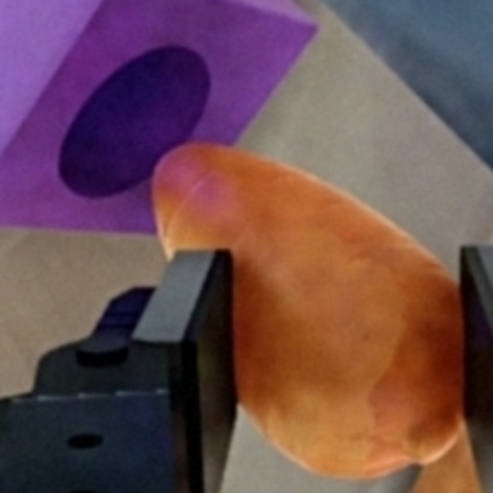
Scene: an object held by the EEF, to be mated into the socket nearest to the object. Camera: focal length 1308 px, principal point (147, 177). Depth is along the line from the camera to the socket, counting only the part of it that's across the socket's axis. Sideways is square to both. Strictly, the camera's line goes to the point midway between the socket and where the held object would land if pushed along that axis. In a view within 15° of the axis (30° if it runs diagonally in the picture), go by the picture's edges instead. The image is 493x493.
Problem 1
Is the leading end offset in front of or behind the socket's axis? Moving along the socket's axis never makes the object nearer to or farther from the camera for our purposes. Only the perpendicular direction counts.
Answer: Behind

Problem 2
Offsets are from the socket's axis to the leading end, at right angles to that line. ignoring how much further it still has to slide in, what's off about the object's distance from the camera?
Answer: it's too far

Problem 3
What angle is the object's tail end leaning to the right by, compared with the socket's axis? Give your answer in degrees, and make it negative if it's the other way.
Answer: 0

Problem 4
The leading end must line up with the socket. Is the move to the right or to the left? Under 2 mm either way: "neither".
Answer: neither

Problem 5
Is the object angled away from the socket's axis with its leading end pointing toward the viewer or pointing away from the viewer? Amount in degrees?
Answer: Away, 8°

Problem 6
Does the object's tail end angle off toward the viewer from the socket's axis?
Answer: Yes
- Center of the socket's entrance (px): (137, 124)
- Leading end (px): (174, 158)
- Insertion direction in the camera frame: [-0.59, -0.64, 0.49]
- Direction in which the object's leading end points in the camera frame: [-0.53, -0.59, 0.61]
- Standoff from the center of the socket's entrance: 1.7 mm
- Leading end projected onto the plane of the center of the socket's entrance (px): (167, 151)
